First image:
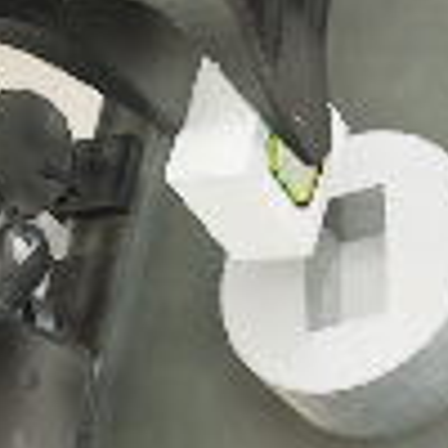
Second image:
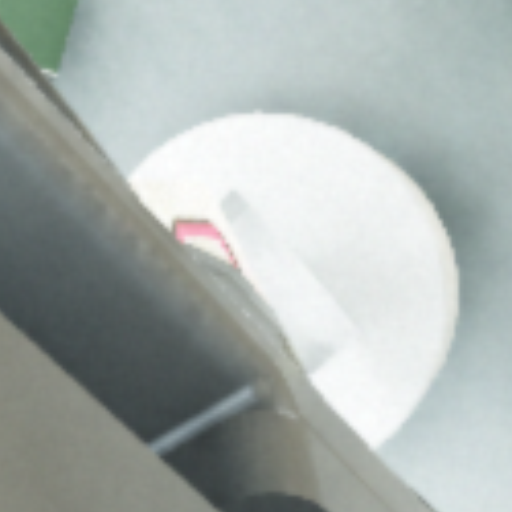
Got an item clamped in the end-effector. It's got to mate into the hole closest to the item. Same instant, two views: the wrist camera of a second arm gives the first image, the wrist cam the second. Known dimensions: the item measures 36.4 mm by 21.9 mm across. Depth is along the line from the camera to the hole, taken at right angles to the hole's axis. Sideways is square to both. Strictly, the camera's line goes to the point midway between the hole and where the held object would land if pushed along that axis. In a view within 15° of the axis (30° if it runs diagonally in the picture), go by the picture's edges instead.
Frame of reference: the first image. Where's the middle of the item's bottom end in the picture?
(291, 194)
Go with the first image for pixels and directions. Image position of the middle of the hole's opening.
(345, 257)
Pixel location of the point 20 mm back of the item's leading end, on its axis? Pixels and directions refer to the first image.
(256, 147)
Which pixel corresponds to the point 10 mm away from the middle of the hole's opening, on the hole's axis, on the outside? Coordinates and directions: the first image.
(328, 238)
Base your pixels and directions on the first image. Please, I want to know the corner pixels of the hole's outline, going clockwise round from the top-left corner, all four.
(304, 205), (385, 181), (388, 311), (305, 334)
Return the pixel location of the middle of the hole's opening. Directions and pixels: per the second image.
(253, 295)
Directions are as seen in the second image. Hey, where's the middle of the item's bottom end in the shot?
(202, 307)
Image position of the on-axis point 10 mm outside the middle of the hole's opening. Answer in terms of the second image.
(238, 298)
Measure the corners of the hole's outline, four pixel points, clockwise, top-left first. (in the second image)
(154, 261), (235, 186), (362, 332), (272, 407)
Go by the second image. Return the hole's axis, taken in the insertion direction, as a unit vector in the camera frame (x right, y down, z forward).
[0.38, 0.04, 0.92]
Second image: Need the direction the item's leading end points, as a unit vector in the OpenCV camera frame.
[0.35, -0.01, 0.94]
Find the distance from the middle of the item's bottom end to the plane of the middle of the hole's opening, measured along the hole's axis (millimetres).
31.1
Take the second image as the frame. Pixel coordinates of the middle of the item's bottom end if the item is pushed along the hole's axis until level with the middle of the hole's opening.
(255, 298)
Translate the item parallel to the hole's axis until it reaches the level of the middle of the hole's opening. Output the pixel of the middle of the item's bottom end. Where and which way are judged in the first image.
(345, 254)
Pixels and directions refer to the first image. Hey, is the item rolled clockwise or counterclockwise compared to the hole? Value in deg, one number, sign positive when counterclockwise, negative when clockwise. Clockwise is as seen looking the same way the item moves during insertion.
-14
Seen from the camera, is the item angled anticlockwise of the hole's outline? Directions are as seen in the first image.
No
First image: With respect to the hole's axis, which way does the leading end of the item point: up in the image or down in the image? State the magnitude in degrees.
3° down
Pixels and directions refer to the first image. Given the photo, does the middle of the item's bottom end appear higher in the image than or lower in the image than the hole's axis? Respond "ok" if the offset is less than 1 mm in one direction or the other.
ok
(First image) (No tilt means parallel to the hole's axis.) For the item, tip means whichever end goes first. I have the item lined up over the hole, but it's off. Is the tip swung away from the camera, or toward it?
Toward the camera.
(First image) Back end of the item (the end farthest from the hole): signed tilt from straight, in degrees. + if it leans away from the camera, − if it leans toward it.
3°
